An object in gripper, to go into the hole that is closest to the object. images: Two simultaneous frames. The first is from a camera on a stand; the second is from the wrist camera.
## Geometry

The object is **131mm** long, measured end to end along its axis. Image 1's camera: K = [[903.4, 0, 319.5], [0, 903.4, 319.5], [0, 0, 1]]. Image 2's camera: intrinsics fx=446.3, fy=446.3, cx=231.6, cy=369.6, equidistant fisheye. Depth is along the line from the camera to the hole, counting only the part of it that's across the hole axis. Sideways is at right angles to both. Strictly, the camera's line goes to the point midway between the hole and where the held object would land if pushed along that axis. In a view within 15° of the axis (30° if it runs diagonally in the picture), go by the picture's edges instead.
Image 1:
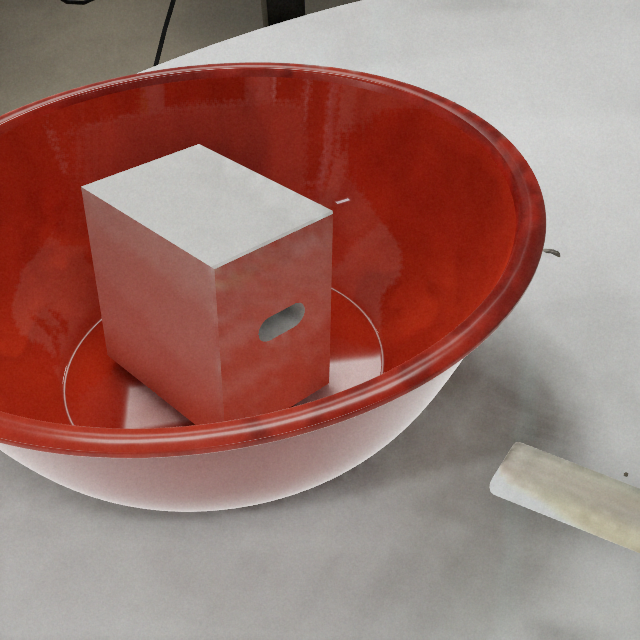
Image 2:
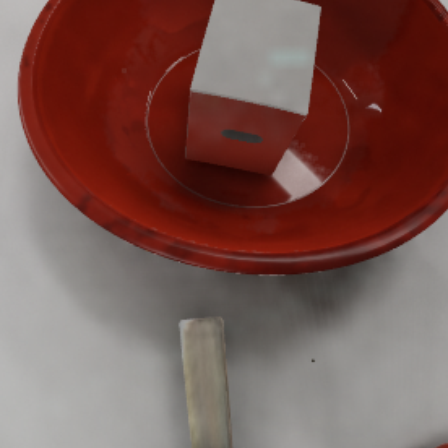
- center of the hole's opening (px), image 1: [282, 322]
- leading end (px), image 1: [501, 465]
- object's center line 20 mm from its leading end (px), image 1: [604, 505]
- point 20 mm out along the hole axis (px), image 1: [342, 359]
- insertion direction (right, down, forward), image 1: [-0.70, -0.42, 0.58]
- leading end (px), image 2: [200, 318]
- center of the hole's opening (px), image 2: [242, 136]
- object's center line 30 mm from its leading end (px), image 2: [209, 413]
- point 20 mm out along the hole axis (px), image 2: [232, 187]
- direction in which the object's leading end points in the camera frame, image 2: [-0.09, -1.00, -0.04]
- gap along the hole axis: 65.7 mm
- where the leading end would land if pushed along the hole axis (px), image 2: [235, 133]
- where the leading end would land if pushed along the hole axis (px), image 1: [273, 321]
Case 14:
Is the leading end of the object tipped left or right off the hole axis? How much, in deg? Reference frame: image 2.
left, 14°
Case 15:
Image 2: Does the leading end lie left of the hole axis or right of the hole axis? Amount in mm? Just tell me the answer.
left, 2.6 mm
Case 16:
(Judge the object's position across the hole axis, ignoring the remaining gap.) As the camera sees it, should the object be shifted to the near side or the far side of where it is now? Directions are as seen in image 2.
the far side
